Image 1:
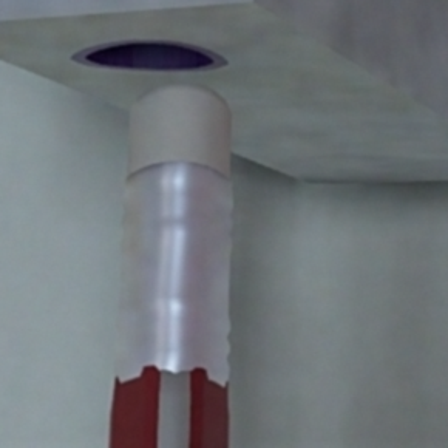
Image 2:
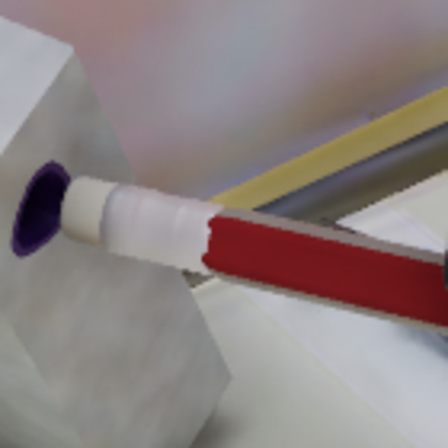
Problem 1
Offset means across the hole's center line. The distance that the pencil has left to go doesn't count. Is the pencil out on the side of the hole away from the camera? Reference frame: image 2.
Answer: Yes

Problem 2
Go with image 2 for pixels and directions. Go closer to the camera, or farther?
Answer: Closer.

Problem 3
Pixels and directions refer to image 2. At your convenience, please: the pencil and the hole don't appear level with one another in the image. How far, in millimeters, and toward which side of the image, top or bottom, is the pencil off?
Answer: Toward the top, 1.6 mm

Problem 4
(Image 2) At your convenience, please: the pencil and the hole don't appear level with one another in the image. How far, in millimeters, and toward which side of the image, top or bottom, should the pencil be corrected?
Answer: Toward the bottom, 1.6 mm

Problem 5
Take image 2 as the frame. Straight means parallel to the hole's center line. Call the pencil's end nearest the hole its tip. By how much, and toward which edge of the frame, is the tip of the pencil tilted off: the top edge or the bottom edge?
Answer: 8° toward the bottom edge

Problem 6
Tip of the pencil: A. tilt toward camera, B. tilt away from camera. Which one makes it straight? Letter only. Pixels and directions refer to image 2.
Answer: A

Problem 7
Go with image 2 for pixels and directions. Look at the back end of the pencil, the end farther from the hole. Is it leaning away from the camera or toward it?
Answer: Toward it
